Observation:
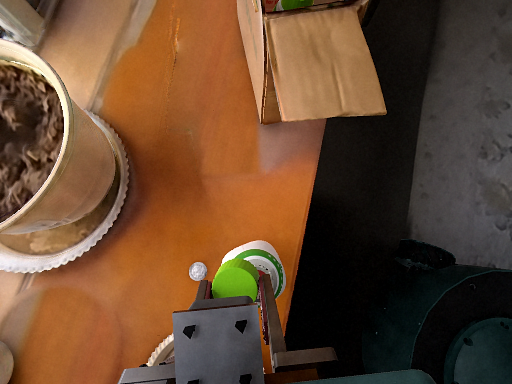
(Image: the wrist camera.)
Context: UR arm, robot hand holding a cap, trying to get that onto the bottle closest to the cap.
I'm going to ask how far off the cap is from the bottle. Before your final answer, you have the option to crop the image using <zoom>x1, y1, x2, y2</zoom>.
<zoom>200, 210, 330, 340</zoom>
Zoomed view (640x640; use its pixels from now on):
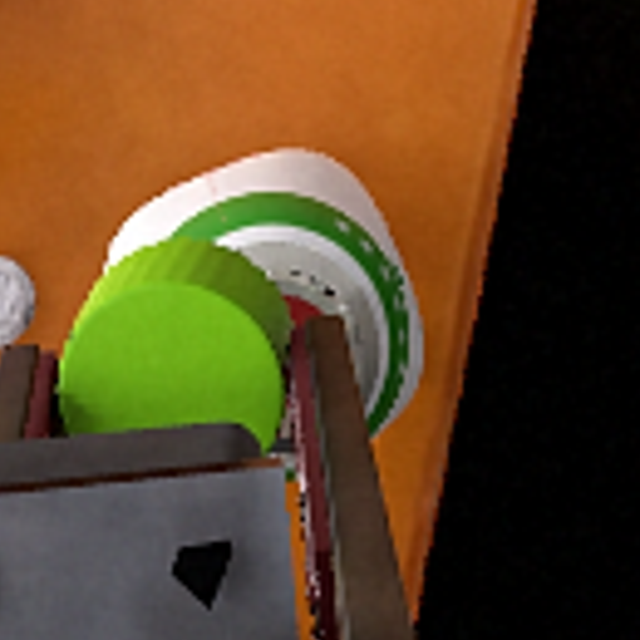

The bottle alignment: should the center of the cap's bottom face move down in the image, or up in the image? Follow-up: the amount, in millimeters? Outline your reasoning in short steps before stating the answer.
Leading end at (187, 344), bottle at (278, 365)
Gap along the axis ≈ 8.3 mm
Pushed straight on, it lands at (188, 336)
Its miss has a component of 29.6 px up in the image
Scale that way ≈ 6.98 px/mm
Offset = 29.6 / 6.98 = 4.2 mm
Answer: down, 4.2 mm

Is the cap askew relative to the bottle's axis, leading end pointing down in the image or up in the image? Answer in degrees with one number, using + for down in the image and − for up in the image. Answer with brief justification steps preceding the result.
Leading end at (187, 344)
10 mm back along its center line: (177, 374)
If it were straight, that would be at (185, 354)
The difference has a component of 19.8 px down in the image
At about 7.72 px/mm, that's 19.8 / 7.72 = 2.6 mm
Its tail end leans asin(2.6 / 10) = 15° that way, so its leading end points up in the image
Answer: -15

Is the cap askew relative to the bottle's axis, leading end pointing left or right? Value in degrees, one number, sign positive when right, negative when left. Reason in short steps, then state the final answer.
Leading end at (187, 344)
10 mm back along its center line: (177, 374)
If it were straight, that would be at (185, 354)
The difference has a component of 7.6 px left
At about 7.37 px/mm, that's 7.6 / 7.37 = 1.0 mm
Its tail end leans asin(1.0 / 10) = 6° that way, so its leading end points right
Answer: 6
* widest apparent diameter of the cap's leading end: 220 px
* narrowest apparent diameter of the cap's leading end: 210 px
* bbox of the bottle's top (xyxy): [195, 280, 359, 452]
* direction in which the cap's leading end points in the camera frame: [0.06, -0.07, 1.00]
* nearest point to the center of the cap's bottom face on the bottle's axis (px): (280, 374)
